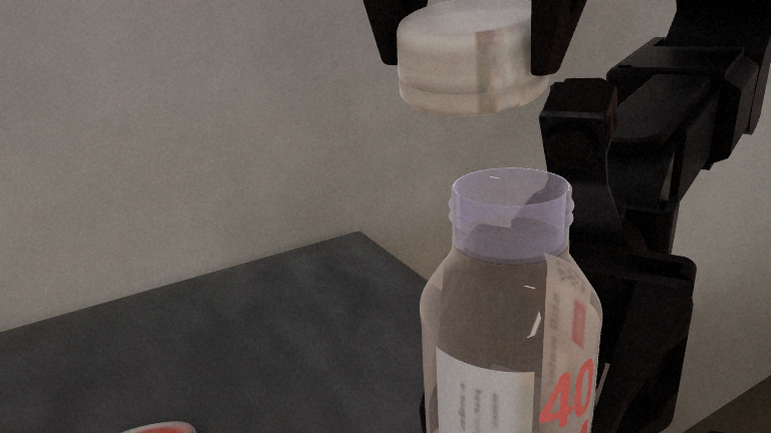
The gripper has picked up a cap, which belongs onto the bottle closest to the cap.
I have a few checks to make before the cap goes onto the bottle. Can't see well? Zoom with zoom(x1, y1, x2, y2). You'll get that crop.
zoom(360, 0, 650, 290)
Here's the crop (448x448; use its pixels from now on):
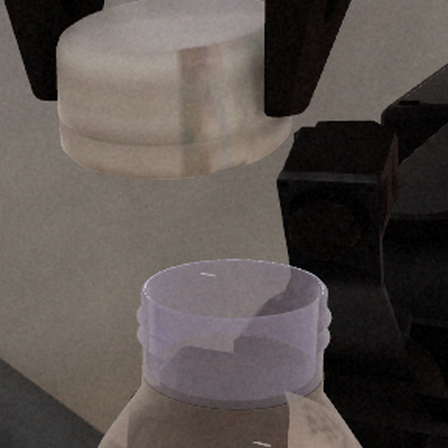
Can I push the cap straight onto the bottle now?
Not yet. Swing the cap's upper end 13° farther from the camera, pivoting on its bottom. Move the cap 10.9 mm right and 3.7 mm closer to the camera. Then push it straight on.
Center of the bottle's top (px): [232, 286]
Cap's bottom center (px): [173, 134]
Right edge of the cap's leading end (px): [291, 128]
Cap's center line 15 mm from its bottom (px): [170, 53]
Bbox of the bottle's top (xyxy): [140, 258, 327, 319]
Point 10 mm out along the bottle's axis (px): [232, 235]
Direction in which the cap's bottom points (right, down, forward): [0.13, 0.82, 0.56]
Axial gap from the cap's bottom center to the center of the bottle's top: 28.6 mm
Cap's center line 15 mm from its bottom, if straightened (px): [172, 49]
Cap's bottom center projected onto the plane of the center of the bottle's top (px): [175, 280]
